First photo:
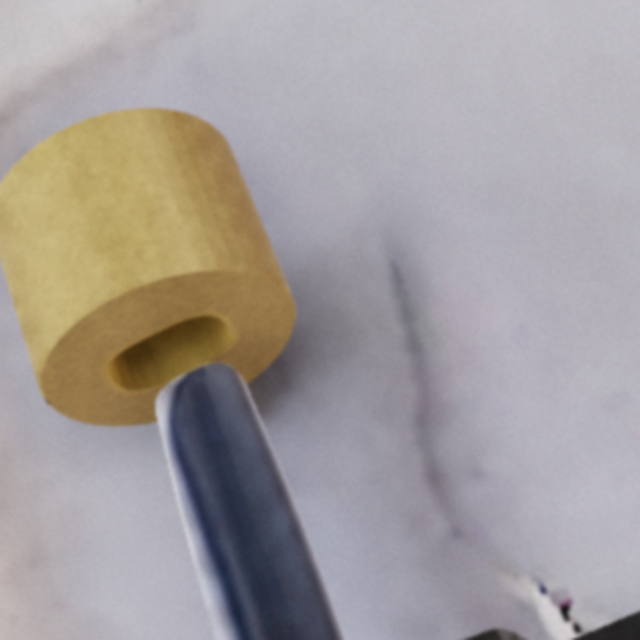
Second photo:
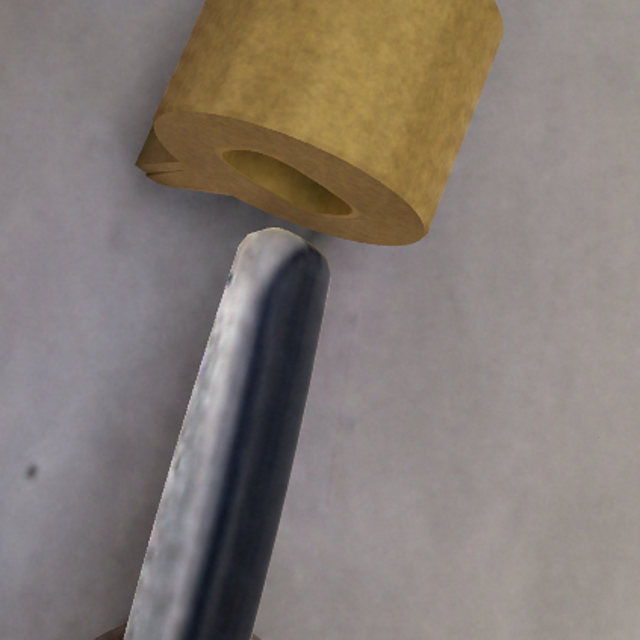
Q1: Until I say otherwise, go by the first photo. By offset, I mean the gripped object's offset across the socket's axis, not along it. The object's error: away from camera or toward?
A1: Toward the camera.
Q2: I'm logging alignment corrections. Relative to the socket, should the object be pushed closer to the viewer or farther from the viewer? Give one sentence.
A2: It should be pushed farther from the viewer.
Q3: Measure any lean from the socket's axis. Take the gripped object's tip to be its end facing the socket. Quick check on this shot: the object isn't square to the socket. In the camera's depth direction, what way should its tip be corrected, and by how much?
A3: Toward the camera, 11°
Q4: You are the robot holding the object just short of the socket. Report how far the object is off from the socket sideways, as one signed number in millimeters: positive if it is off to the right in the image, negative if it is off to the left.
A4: +2 mm
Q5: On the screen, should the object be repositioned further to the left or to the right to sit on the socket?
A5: It should be repositioned further to the left.
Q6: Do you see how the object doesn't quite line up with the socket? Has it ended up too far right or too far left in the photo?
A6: It's ended up too far right.
